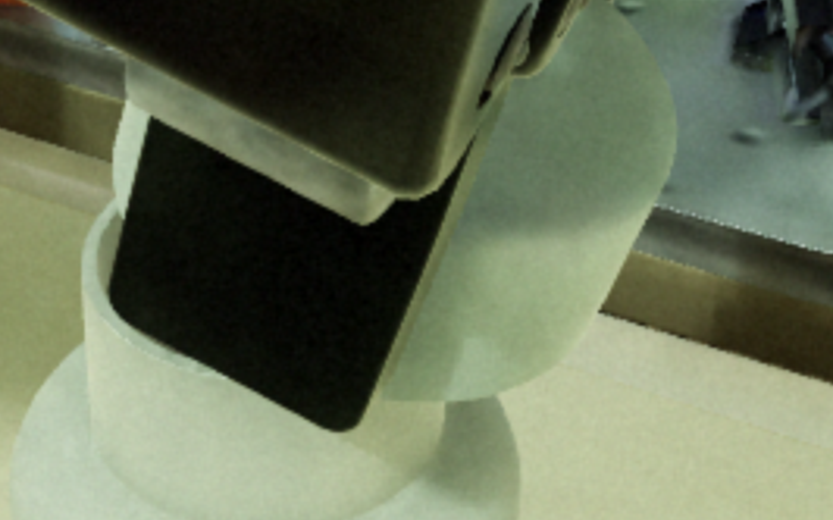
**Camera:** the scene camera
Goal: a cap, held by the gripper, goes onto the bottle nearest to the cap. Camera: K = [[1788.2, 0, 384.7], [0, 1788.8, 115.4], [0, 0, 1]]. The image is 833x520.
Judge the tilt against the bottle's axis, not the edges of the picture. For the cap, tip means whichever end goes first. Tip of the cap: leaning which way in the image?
Left

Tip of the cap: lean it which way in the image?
Right

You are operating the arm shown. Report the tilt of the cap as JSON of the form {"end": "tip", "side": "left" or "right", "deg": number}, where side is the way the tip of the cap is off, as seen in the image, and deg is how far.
{"end": "tip", "side": "left", "deg": 14}

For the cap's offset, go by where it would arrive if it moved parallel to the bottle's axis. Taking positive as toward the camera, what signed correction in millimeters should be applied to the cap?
-3.1 mm

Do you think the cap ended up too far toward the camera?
Yes

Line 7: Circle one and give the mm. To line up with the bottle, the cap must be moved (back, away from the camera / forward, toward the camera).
Back, away from the camera, 3.1 mm

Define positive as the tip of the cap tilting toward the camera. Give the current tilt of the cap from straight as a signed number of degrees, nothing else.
-6

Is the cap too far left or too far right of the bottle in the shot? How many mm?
Right, 8.3 mm

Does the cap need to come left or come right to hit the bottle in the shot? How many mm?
Left, 8.3 mm
